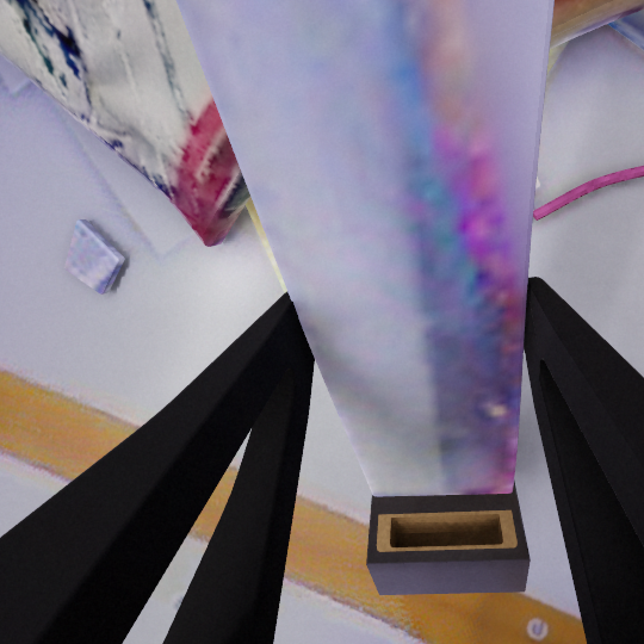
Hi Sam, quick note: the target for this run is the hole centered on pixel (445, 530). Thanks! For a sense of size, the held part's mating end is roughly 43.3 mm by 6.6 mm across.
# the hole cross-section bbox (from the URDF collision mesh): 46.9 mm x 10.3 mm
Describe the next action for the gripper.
Shift the held part 11.1 mm away from the viewer. Then guide it straight in.

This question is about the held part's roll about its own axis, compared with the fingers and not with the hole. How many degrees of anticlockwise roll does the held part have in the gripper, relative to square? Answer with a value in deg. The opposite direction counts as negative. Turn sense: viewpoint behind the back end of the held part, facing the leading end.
0

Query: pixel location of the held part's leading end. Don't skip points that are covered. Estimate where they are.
[441, 484]

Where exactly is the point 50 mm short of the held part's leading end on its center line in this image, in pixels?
[432, 385]

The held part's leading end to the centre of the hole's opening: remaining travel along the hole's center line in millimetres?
67.3 mm

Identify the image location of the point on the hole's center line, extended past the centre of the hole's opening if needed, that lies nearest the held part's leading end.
[434, 446]

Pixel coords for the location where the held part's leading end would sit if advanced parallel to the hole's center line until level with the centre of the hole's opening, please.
[451, 565]

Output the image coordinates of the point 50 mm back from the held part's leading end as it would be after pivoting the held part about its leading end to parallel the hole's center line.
[429, 384]

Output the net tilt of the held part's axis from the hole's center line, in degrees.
1°
